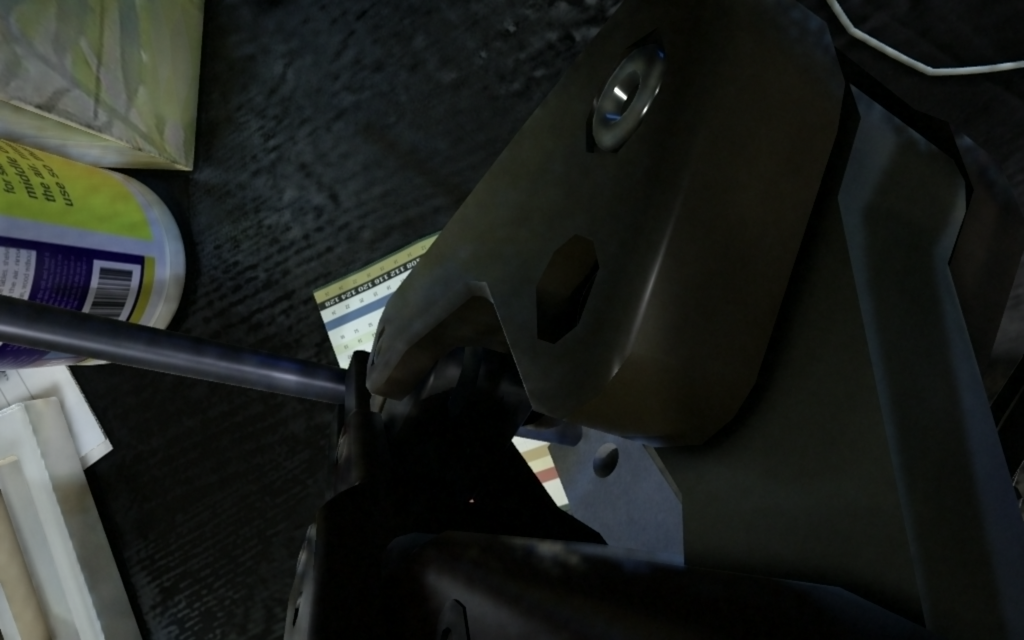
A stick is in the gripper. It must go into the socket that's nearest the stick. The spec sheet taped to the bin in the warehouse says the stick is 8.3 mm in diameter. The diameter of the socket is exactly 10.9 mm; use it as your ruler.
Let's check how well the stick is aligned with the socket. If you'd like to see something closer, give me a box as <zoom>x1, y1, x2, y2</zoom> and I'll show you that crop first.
<zoom>540, 390, 650, 500</zoom>
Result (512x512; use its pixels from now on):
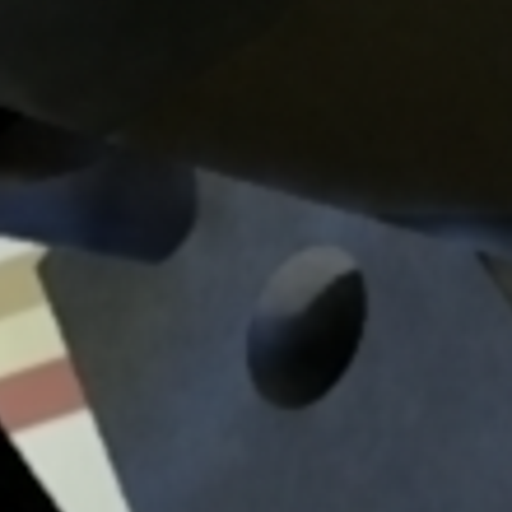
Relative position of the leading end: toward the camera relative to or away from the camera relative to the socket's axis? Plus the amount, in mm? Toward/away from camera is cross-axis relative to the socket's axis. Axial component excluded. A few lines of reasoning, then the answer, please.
Leading end at [167, 199], socket at [305, 326]
Gap along the axis ≈ 14.7 mm
Pushed straight in, it lands at [337, 285]
Its miss has a component of 12.9 px toward the camera
Scale that way ≈ 10.24 px/mm
Offset = 12.9 / 10.24 = 1.3 mm
=> toward, 1.3 mm
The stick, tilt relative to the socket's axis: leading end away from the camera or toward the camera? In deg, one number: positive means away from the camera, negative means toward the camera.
1
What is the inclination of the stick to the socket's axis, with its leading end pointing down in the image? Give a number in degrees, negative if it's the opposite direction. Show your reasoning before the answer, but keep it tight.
Leading end at [167, 199]
10 mm back along its center line: [32, 172]
If it were straight, that would be at [43, 137]
The difference has a component of 36.7 px down in the image
At about 16.77 px/mm, that's 36.7 / 16.77 = 2.2 mm
Its tail end leans asin(2.2 / 10) = 13° that way, so its leading end points up in the image
=> -13
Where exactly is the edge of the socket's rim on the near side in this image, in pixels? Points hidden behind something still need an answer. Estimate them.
[356, 353]
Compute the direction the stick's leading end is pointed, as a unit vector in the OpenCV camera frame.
[0.87, 0.26, 0.42]
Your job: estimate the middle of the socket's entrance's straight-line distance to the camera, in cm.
15.7 cm
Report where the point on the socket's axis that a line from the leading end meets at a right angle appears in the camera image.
[134, 242]
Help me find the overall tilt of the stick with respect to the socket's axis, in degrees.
13 degrees
